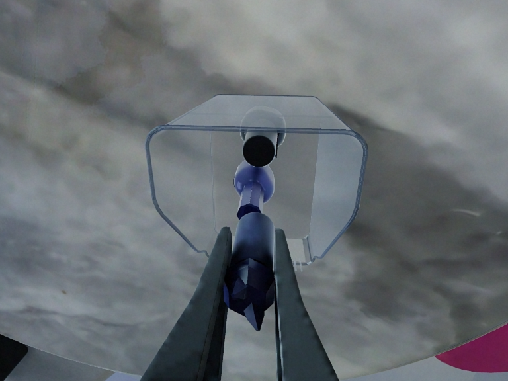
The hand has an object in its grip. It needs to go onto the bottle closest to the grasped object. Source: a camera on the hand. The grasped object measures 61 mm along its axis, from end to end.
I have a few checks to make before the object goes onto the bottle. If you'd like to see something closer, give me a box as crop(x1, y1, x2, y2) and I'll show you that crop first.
crop(190, 170, 340, 320)
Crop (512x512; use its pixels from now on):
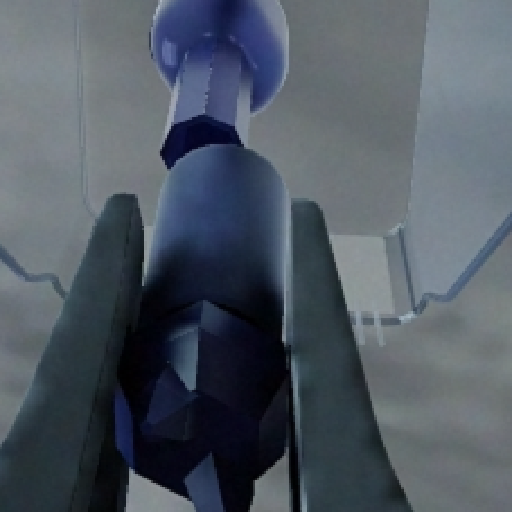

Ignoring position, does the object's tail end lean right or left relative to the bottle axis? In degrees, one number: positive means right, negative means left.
0.2

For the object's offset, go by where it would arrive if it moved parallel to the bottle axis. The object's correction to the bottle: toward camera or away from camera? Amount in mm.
Away from camera, 4.9 mm.

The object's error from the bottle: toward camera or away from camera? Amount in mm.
Toward camera, 4.9 mm.
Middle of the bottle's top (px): (203, 154)
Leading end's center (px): (224, 200)
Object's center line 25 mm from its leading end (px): (214, 290)
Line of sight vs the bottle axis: 28.5 degrees
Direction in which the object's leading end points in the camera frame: [0.06, -0.37, 0.93]
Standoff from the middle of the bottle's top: 23.5 mm
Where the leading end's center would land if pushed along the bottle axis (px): (233, 134)
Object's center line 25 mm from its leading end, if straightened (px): (213, 294)
